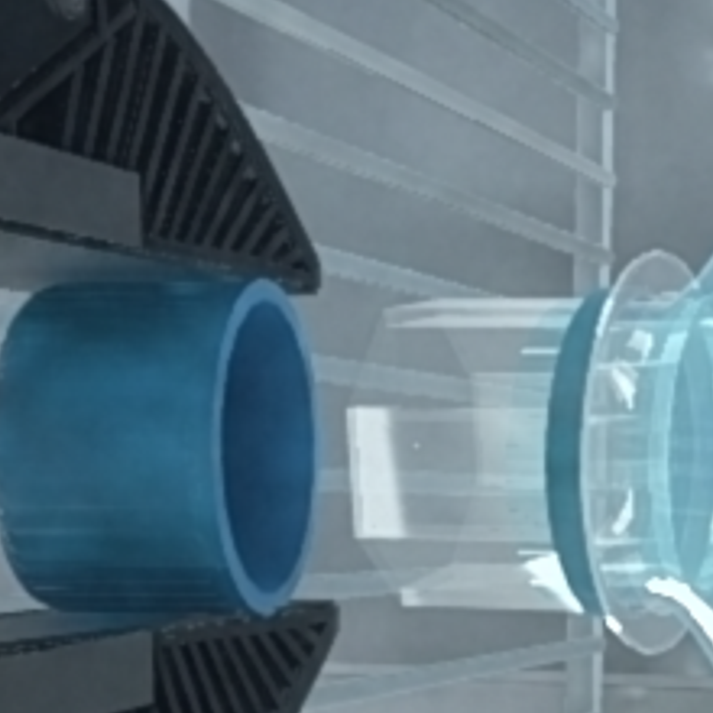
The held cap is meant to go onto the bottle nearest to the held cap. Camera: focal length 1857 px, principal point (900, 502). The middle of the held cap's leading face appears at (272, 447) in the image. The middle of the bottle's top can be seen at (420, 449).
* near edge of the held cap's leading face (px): (214, 445)
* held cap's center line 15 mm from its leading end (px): (111, 449)
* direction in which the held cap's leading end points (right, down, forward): [1.00, -0.01, 0.03]

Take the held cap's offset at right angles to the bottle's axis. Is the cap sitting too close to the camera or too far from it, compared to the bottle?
Too far

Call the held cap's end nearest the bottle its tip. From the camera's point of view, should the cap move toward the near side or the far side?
Toward the near side.

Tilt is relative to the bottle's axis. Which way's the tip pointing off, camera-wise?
Away from the camera.
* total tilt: 13 degrees
